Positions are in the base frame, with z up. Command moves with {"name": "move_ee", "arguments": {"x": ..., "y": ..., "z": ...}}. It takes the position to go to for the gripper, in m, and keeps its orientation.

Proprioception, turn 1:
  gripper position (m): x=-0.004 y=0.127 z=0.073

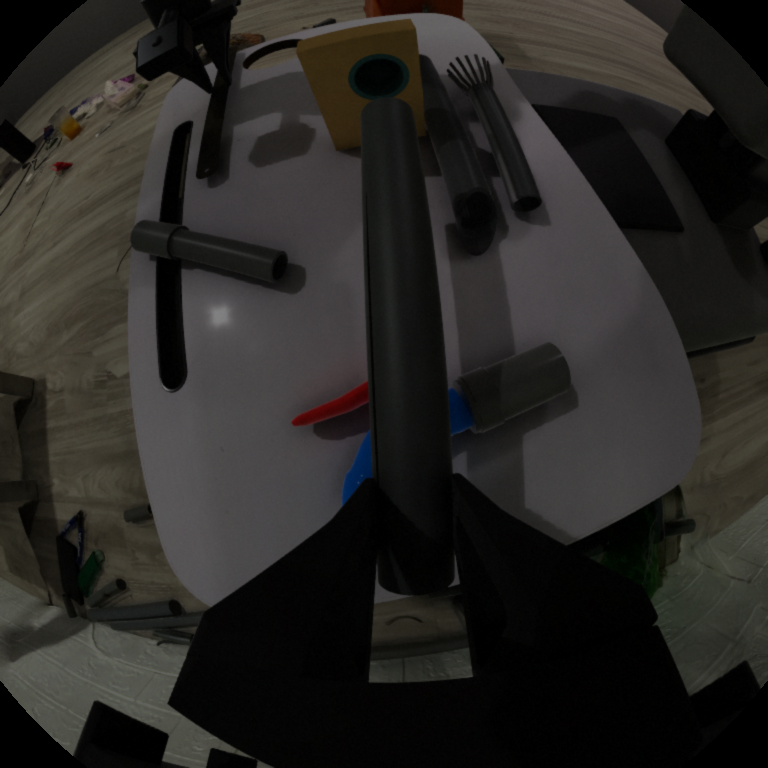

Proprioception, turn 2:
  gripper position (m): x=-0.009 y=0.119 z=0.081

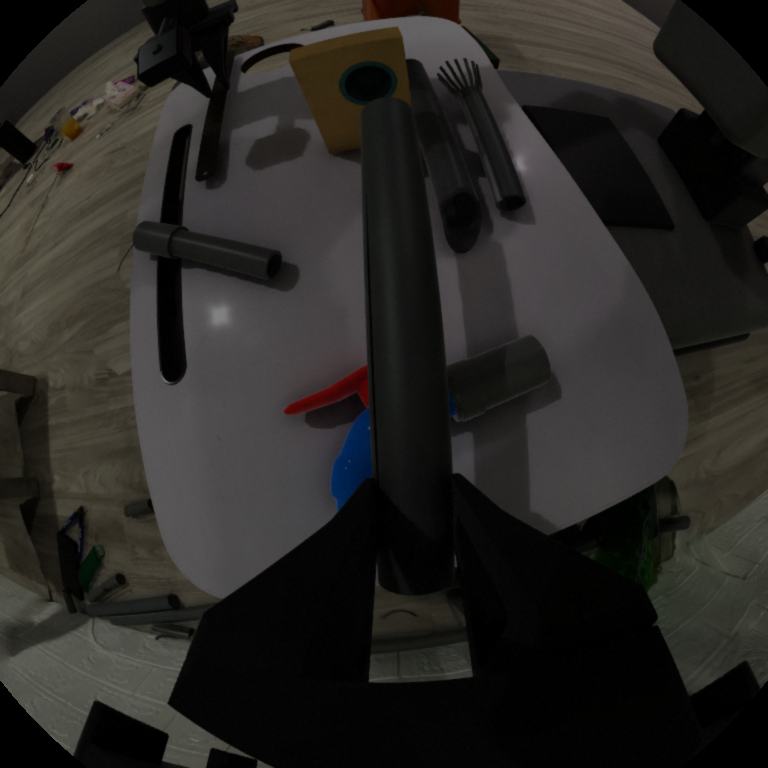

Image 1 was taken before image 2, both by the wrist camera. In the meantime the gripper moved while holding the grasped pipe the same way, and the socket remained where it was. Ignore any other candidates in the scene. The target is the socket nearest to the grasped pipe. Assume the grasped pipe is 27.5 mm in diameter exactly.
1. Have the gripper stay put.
{"name": "move_ee", "arguments": {"x": -0.009, "y": 0.119, "z": 0.081}}
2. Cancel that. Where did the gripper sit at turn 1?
x=-0.004 y=0.127 z=0.073
